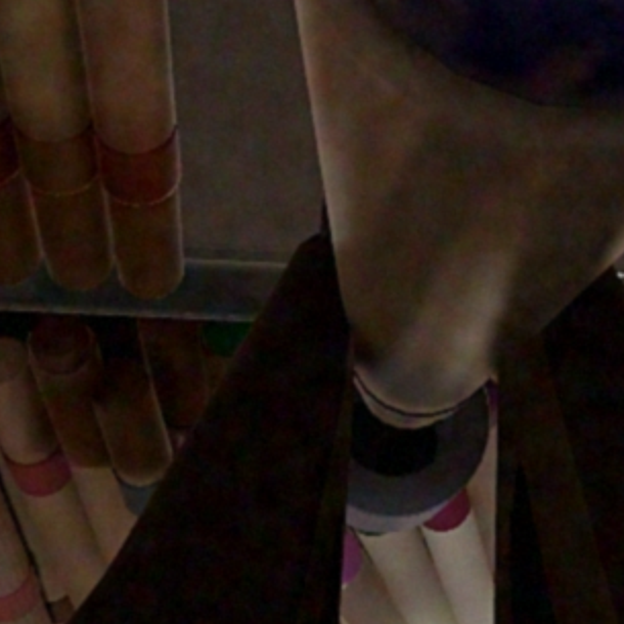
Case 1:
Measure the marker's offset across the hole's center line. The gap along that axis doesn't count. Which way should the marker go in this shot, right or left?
It should go left.
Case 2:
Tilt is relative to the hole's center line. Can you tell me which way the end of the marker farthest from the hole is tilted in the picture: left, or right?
Left
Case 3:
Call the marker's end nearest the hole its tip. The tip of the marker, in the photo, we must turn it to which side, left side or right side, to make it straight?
left
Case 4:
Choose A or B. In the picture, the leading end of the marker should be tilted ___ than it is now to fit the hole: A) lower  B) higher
A
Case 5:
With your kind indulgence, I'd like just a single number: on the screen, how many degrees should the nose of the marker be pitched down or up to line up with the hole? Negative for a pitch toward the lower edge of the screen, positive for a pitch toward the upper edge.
-5°
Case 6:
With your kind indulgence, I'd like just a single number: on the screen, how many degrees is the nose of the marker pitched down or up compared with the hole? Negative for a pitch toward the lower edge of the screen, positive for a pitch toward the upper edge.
+5°
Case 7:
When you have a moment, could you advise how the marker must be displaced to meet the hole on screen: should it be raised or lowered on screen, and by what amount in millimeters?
Lowered, 3.3 mm
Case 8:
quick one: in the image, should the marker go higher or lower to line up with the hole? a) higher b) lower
b
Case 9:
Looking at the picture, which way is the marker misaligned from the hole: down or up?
Up
